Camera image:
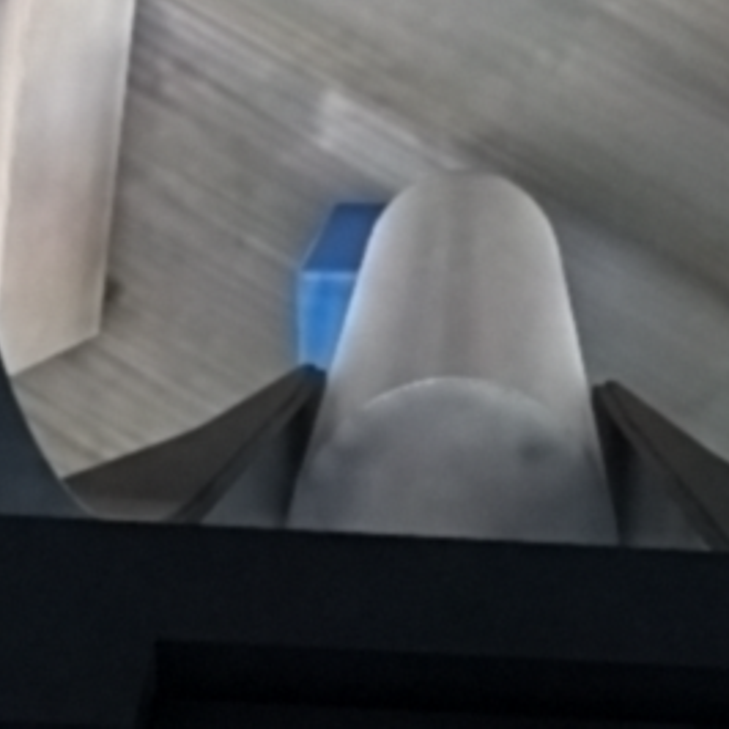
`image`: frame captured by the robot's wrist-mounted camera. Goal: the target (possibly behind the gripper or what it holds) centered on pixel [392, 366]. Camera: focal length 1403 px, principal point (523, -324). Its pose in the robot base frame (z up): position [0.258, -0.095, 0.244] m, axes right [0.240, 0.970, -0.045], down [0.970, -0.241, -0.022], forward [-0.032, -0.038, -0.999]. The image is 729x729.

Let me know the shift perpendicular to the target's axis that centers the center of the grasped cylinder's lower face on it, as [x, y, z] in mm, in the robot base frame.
[13.4, -14.8, 0.0]

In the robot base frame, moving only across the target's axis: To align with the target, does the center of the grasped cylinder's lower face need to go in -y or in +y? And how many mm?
-y, 14.8 mm

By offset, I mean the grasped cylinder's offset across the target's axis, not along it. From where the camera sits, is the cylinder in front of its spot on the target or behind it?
in front

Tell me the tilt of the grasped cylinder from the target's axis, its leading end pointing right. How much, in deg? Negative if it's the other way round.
-2.5

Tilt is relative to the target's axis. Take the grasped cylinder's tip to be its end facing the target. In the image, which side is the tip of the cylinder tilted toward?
Left

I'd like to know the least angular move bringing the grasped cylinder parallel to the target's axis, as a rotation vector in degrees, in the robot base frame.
[6, 6, 0]

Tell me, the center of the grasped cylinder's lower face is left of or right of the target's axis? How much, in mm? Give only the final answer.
Right, 6.6 mm

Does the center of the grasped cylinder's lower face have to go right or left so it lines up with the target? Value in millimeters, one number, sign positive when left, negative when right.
6.6

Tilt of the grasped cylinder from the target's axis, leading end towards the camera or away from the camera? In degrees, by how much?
Away, 7.7 degrees

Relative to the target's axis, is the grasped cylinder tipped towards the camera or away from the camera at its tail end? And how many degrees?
Towards, 7.7 degrees

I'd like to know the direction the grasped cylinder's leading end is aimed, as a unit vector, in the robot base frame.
[0.10, -0.10, -0.99]

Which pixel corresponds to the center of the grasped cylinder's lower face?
(462, 270)

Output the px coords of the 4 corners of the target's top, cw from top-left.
(296, 269), (487, 271), (489, 463), (297, 460)

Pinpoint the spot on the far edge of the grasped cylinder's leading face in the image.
(437, 371)

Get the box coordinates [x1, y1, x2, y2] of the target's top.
[296, 269, 489, 463]

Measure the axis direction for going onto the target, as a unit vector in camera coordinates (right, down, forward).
[0.04, 0.02, 1.00]

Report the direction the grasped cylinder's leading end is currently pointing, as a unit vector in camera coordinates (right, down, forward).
[-0.03, 0.14, 0.99]

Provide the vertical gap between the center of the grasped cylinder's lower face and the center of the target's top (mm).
4.7 mm

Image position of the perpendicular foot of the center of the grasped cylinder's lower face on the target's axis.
(387, 381)

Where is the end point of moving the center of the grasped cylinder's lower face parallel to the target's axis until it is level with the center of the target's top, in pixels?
(465, 258)

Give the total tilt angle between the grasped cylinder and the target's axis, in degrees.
8.1 degrees
